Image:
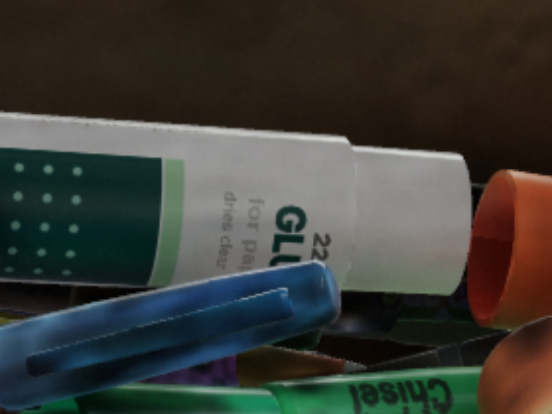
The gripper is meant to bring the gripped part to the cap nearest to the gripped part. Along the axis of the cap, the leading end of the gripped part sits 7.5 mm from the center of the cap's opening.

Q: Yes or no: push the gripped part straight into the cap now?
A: No. Tilt the gripped part's rear end 4 degrees toward the top of the picture, pivoting on its leading end. Move the gripped part 3.0 mm toward the bottom of the picture and 0.8 mm away from the viewer. Then push it straight in.
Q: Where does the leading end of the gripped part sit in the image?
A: [451, 223]
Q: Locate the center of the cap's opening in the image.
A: [491, 247]
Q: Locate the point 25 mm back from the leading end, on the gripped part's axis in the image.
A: [303, 214]
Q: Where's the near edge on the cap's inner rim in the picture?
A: [512, 250]
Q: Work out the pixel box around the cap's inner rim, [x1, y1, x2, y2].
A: [468, 176, 514, 319]
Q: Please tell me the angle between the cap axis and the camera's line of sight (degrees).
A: 73
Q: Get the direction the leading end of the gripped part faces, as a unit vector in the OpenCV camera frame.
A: [0.96, 0.06, 0.28]
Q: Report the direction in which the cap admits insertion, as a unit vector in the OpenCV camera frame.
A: [0.95, 0.14, 0.28]
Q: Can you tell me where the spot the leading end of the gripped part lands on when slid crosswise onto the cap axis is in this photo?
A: [447, 241]
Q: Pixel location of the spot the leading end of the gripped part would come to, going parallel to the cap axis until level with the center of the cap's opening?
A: [494, 230]
